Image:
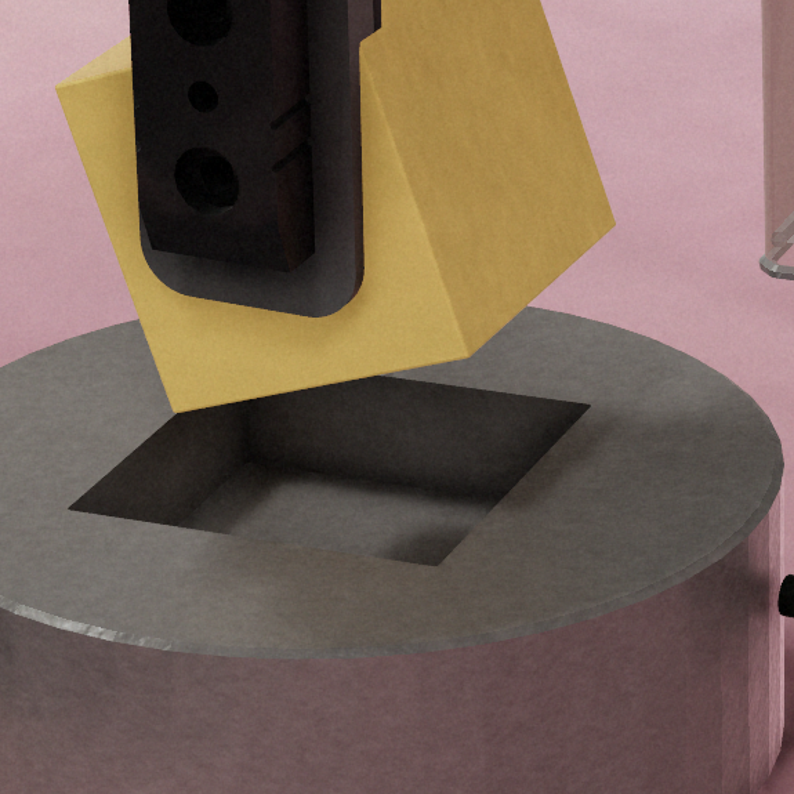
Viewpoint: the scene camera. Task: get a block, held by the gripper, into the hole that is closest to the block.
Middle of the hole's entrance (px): x=334, y=456
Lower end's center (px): x=397, y=318
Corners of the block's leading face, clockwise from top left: x=172, y=414, x=332, y=282, x=618, y=225, x=469, y=358
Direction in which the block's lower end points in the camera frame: [0.33, 0.92, 0.22]
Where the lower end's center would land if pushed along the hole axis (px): x=402, y=466
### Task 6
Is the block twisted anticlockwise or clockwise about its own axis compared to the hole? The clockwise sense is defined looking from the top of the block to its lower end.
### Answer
Clockwise
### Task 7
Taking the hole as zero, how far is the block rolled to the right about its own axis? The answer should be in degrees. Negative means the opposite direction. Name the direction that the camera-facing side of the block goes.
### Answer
-2
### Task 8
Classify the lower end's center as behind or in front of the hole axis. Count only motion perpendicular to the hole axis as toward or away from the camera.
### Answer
In front
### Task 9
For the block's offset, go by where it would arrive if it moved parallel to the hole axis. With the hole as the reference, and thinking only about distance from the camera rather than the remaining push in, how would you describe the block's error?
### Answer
Closer to the camera than the target
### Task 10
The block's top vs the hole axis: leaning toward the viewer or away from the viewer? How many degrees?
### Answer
Away, 8 deg
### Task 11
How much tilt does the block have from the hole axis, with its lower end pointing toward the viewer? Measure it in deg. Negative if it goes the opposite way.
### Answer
8
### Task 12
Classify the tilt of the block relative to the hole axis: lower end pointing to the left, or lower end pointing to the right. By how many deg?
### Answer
Right, 17 deg
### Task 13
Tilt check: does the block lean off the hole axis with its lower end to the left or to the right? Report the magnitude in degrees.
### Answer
Right, 17 deg
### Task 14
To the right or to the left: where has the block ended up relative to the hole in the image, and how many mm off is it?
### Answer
To the right, 6.5 mm
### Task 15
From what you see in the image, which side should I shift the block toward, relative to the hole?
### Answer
The left
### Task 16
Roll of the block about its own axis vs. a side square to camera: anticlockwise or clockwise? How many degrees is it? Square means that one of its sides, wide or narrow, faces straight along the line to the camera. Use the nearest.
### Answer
Clockwise, 31 deg
